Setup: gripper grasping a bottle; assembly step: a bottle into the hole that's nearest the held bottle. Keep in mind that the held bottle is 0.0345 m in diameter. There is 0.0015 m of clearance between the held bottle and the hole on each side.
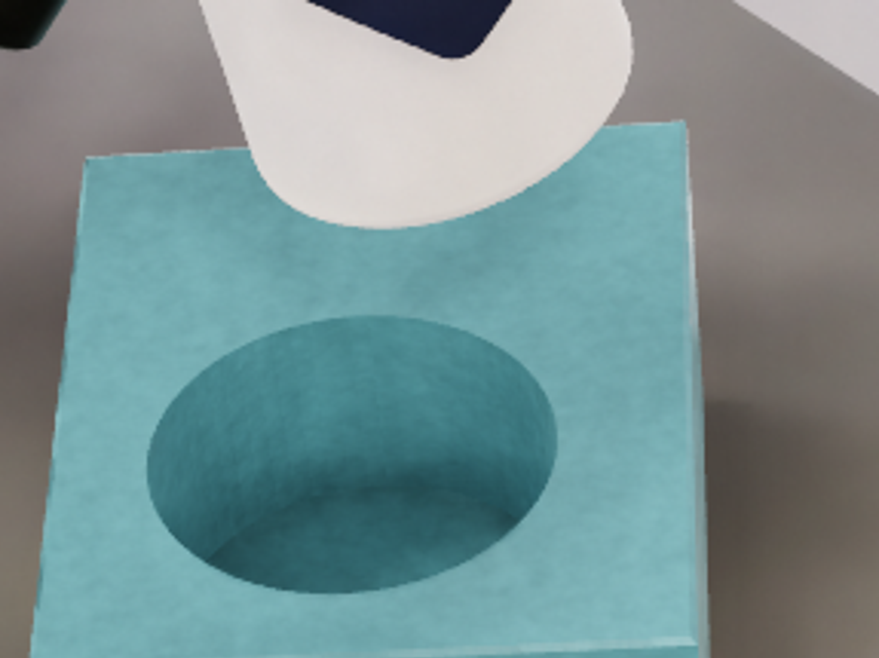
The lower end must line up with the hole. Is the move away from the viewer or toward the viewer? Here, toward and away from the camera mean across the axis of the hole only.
toward
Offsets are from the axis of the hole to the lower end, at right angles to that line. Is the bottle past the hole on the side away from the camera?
Yes
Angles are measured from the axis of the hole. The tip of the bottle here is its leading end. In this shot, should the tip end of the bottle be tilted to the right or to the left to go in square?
It should be tilted to the left.
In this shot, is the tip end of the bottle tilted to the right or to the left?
It's tilted to the right.
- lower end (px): (445, 104)
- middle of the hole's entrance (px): (351, 450)
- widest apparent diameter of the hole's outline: 413 px
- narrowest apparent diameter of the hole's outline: 274 px
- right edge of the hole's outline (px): (556, 426)
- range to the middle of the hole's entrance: 45.3 cm
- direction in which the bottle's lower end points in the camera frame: [0.33, 0.68, 0.66]
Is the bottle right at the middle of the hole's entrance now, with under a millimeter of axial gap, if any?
no
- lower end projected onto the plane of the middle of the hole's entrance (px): (474, 380)
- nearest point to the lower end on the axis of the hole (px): (315, 175)
